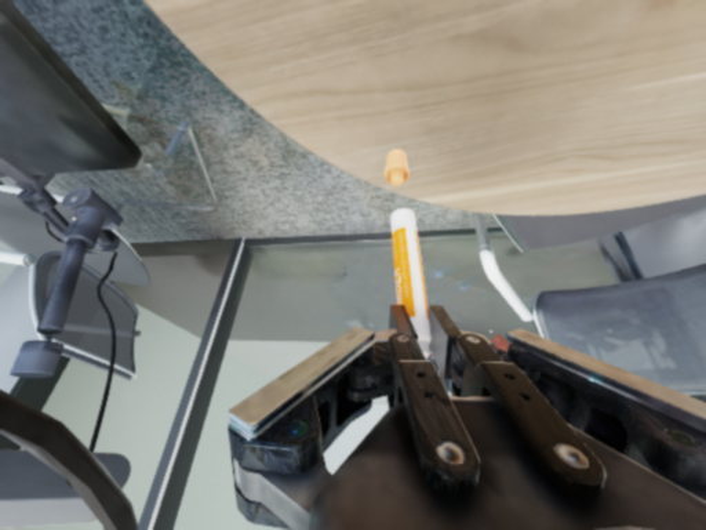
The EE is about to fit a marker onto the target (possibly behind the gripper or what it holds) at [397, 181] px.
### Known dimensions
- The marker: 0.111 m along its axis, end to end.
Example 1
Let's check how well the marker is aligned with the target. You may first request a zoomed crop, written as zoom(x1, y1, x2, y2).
zoom(320, 140, 460, 280)
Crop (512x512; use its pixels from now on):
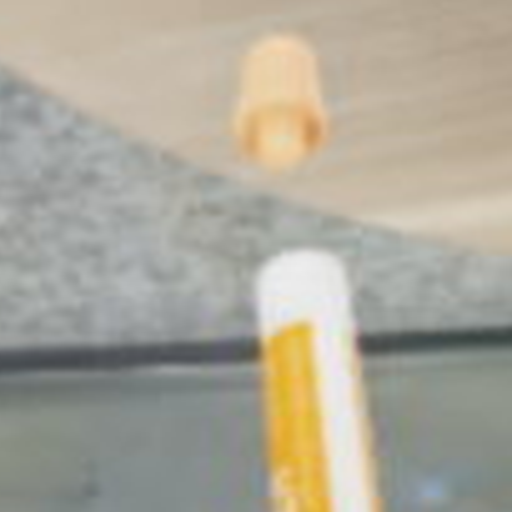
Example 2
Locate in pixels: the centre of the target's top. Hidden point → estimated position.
(281, 153)
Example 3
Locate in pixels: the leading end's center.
(301, 280)
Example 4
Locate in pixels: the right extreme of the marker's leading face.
(345, 275)
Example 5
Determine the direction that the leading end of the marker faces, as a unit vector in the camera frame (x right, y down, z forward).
[0.01, -0.84, 0.54]
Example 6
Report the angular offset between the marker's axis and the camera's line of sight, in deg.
48
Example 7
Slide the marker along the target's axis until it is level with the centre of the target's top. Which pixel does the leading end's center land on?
(297, 158)
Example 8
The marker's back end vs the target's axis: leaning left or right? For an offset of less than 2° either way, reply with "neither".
right
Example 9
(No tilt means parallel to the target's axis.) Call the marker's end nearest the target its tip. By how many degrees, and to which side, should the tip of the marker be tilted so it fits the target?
4° to the right
